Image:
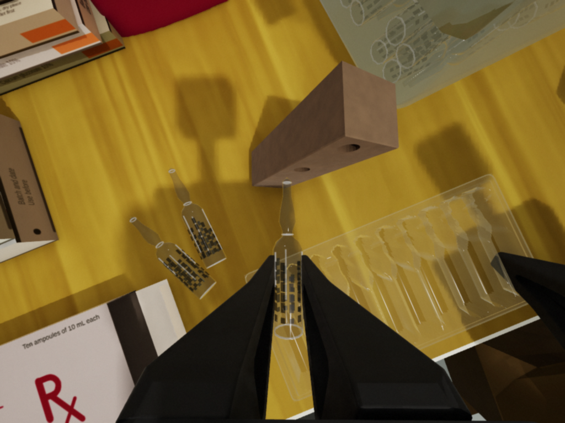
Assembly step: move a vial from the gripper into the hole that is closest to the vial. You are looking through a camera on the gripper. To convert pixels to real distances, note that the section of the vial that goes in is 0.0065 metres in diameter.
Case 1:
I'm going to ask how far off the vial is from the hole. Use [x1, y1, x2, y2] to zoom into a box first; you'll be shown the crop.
[240, 130, 340, 230]
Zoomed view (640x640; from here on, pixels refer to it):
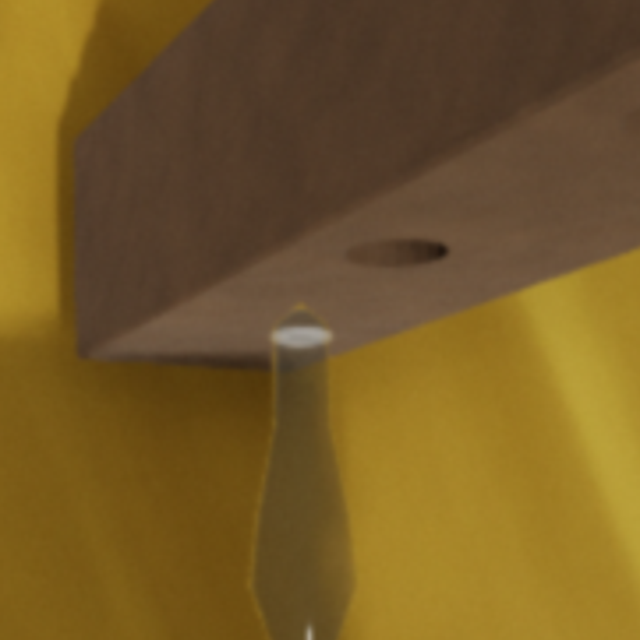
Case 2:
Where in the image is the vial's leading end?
(300, 303)
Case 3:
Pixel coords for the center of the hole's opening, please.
(395, 253)
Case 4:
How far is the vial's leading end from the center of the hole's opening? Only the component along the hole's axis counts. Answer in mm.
2.9 mm
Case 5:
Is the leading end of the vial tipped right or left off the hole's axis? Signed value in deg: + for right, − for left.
1
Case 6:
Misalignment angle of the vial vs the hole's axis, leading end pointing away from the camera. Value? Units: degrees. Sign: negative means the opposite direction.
1
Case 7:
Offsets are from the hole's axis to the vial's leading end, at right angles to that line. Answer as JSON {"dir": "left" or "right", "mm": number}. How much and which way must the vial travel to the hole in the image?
{"dir": "right", "mm": 8.2}
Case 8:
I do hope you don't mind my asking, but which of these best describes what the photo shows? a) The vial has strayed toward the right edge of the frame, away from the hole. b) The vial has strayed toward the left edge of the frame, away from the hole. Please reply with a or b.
b
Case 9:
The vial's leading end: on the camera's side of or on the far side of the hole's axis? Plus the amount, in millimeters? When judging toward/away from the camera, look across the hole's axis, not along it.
Far side, 4.6 mm
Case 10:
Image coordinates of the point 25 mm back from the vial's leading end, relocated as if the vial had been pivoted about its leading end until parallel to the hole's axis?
(307, 586)
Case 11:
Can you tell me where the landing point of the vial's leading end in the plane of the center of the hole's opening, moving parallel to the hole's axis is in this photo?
(300, 271)
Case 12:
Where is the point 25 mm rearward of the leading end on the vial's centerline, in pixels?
(303, 586)
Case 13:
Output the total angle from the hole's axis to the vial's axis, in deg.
1°
